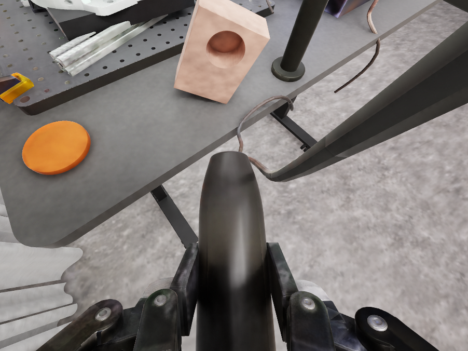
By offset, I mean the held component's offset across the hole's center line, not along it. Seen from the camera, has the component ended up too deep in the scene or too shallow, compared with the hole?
Too shallow
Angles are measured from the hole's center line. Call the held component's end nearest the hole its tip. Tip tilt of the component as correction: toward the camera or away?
As correction, the tip should be tilted 10° away from the camera.
